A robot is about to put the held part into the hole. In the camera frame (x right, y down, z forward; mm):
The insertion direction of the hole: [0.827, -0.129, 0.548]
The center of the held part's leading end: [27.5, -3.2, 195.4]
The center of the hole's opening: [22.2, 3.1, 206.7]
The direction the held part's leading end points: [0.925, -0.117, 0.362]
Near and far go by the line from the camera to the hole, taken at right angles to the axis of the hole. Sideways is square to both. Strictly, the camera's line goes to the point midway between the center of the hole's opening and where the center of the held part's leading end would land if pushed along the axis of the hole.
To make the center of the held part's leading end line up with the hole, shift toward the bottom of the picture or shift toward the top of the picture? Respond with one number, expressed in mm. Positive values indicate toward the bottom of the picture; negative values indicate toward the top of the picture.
5.1
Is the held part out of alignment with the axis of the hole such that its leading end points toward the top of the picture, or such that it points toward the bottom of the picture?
down
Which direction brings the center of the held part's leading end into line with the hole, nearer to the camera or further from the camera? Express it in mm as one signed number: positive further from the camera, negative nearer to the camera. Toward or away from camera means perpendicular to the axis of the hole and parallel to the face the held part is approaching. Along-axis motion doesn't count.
13.0
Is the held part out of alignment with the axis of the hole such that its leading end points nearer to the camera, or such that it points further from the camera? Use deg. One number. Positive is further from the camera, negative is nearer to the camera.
-12
